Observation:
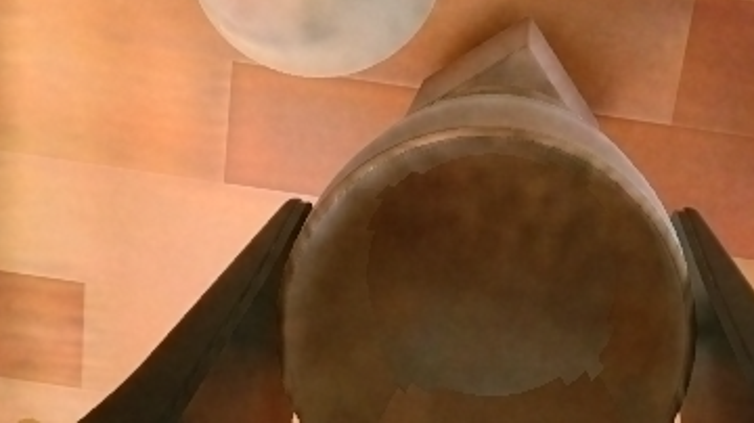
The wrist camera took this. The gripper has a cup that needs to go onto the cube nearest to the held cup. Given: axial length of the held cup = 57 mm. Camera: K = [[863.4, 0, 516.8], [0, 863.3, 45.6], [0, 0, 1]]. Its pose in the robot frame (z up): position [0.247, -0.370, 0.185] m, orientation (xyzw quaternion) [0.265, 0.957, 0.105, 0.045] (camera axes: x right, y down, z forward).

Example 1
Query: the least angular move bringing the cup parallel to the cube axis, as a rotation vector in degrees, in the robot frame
[-6, 5, 0]
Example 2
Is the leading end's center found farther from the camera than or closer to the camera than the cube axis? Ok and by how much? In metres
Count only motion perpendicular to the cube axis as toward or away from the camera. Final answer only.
0.0053 m farther
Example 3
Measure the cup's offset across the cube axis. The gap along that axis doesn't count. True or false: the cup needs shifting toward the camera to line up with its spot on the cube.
True
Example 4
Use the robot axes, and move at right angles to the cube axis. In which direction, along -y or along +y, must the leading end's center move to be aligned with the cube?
-y
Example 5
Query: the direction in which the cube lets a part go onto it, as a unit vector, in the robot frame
[0.00, 0.00, -1.00]
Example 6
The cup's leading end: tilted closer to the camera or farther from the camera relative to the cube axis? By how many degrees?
8° farther
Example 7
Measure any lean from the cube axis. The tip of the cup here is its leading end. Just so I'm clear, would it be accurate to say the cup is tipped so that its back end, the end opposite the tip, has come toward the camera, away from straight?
Yes
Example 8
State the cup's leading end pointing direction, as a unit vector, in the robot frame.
[0.09, 0.11, -0.99]
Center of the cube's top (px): [504, 147]
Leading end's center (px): [498, 199]
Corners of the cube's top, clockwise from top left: [400, 119], [528, 44], [607, 174], [481, 243]
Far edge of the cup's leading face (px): [484, 310]
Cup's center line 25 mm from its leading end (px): [494, 243]
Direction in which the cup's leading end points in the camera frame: [0.00, -0.09, 1.00]
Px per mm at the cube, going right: 5.3
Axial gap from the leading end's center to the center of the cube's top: 0.0123 m
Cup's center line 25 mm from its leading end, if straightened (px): [490, 265]
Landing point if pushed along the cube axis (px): [502, 173]
